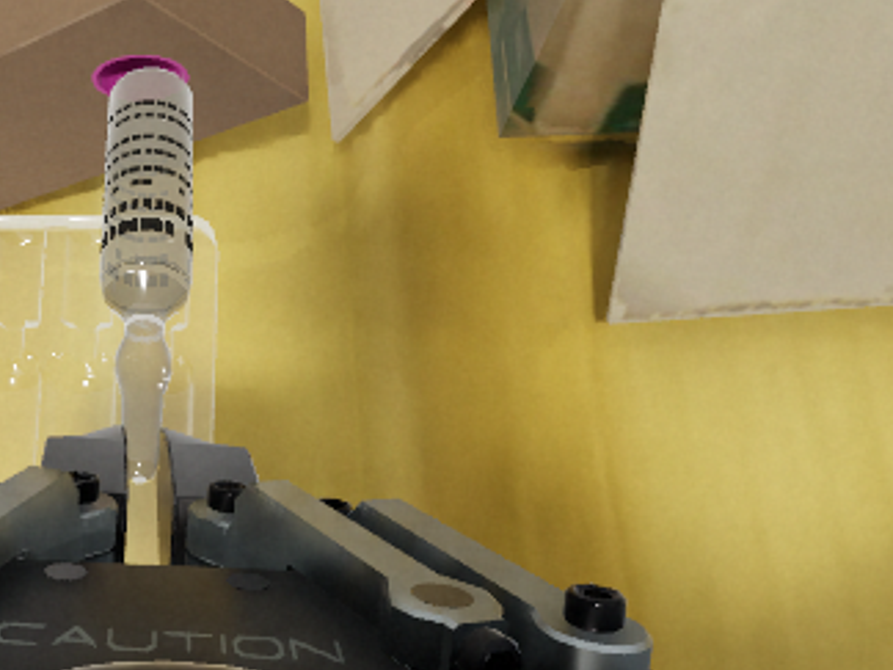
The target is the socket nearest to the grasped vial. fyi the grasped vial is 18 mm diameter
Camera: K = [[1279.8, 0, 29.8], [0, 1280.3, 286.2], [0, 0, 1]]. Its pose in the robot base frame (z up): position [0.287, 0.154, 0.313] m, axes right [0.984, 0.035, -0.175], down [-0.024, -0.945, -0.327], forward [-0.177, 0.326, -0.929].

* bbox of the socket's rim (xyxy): [96, 57, 183, 99]
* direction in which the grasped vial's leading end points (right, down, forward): [0.08, -0.80, 0.60]
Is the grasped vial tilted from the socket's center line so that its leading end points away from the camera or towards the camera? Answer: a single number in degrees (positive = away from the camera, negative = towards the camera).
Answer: +17.9
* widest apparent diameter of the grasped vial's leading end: 82 px
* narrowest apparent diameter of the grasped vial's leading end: 59 px
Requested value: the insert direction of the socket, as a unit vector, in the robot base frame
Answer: [0.00, 1.00, 0.00]
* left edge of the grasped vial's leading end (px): (109, 94)
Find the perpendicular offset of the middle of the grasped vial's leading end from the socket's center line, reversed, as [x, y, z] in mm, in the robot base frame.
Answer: [-2.5, 0.0, -1.6]
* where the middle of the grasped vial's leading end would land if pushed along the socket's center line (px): (151, 74)
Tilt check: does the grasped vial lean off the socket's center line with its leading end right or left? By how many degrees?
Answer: right, 1.0°
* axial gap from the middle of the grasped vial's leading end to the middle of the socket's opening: 5 mm
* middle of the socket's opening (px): (140, 78)
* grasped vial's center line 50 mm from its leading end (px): (145, 279)
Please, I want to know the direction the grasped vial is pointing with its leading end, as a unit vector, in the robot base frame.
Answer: [-0.01, 0.95, -0.31]
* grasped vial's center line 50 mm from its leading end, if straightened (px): (149, 316)
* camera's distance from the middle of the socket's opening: 28.4 cm
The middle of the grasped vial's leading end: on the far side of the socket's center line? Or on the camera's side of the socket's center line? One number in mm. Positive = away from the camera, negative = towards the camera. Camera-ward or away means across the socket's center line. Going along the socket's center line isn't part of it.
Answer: -2
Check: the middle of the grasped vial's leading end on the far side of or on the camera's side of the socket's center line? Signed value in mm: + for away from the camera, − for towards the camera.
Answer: -2
